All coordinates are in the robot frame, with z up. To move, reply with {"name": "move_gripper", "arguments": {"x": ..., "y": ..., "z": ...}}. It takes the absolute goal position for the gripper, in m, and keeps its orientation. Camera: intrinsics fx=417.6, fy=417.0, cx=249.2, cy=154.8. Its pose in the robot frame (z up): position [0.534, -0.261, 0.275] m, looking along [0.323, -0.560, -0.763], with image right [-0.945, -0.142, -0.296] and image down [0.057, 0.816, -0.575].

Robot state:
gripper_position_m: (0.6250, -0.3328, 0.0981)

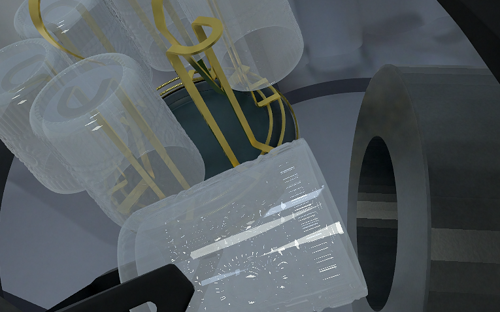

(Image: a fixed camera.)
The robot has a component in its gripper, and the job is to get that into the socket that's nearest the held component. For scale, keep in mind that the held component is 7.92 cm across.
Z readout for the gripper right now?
0.0981
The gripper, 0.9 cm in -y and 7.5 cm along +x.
{"name": "move_gripper", "arguments": {"x": 0.7000, "y": -0.3418, "z": 0.0981}}
